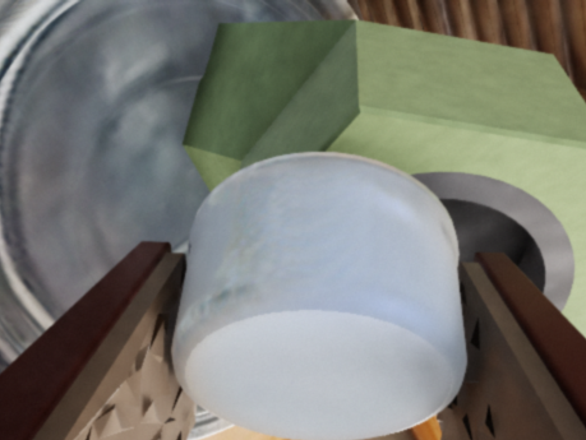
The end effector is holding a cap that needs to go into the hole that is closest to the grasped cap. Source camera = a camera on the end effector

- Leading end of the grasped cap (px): (323, 257)
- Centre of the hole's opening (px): (425, 295)
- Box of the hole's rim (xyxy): [311, 198, 545, 369]
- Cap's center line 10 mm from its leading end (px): (320, 326)
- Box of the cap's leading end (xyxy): [190, 151, 457, 331]
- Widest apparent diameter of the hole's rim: 236 px
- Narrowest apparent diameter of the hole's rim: 168 px
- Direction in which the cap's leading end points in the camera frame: [0.03, -0.80, 0.60]
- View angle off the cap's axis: 48.5 degrees
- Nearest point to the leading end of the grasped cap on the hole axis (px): (431, 332)
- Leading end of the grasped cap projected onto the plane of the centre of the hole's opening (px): (324, 221)
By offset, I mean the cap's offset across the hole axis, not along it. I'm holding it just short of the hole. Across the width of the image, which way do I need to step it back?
To the right.
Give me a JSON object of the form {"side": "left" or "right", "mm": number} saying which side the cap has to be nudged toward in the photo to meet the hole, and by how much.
{"side": "right", "mm": 12.9}
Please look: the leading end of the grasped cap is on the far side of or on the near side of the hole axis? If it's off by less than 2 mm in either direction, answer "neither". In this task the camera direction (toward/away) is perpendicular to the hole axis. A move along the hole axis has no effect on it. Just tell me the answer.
Near side
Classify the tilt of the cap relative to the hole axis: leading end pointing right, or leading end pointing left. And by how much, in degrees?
1.2 degrees right
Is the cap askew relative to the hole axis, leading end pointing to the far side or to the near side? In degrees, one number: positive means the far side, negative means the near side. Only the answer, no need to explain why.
-8.9
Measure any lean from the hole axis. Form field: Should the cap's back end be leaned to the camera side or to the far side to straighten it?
The back end should be leaned 8.9° to the camera side.
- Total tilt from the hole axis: 9.0 degrees
